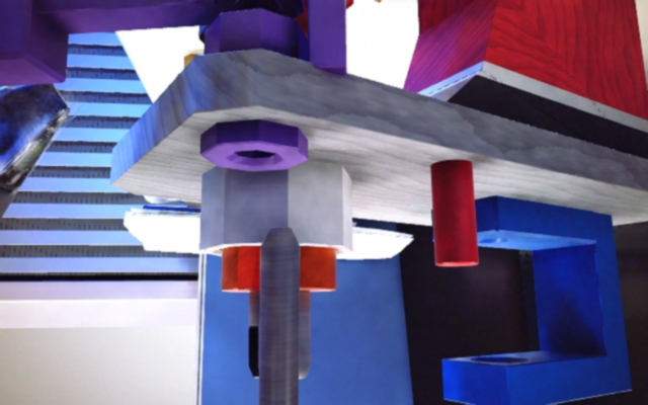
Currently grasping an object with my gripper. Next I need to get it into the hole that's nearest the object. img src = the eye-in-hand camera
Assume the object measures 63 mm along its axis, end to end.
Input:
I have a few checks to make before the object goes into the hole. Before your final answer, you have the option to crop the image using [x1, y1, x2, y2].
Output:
[90, 75, 420, 405]
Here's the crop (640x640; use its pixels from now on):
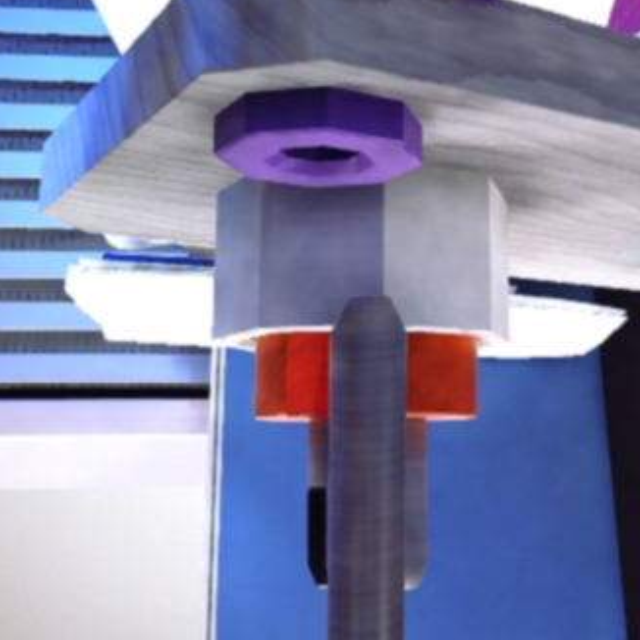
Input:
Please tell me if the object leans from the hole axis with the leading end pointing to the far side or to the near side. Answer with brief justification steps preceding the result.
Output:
If it were straight, the object would be seen about 81° from end-on
It's seen about 91° from end-on
Its tail end leans 91 - 81 = 10° to the far side, so its leading end points to the near side
So: Near side
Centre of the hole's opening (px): (319, 162)
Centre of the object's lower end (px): (369, 294)
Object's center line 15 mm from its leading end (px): (367, 459)
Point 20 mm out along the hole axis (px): (315, 376)
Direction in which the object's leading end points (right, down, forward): [0.01, -1.00, 0.03]
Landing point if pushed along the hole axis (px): (370, 163)
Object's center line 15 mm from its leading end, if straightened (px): (368, 461)
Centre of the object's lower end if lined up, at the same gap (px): (317, 294)
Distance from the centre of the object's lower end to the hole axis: 4.8 mm
